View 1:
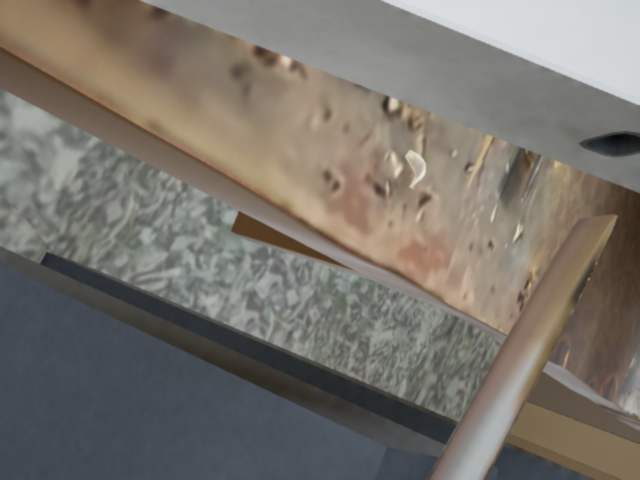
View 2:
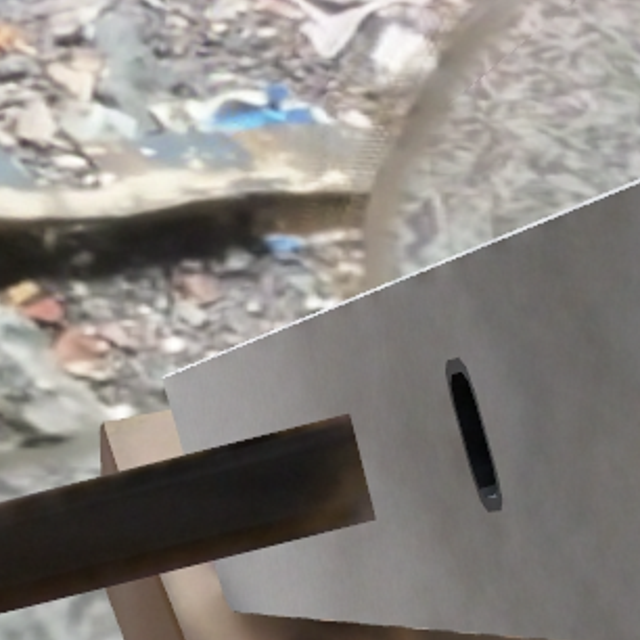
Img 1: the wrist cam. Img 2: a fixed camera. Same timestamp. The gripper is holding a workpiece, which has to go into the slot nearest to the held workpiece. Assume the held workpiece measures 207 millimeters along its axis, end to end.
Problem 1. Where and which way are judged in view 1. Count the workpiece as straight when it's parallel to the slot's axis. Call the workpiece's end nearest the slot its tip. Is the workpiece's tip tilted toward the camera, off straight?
No.
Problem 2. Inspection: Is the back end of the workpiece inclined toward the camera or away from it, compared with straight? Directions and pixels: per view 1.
The back end is inclined 7° toward the camera.
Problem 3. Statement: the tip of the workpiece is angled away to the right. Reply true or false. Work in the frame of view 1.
true
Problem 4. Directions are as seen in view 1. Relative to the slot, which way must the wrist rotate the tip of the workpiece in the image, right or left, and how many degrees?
Left, 10 degrees
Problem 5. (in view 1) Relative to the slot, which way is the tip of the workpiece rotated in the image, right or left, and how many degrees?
Right, 10 degrees
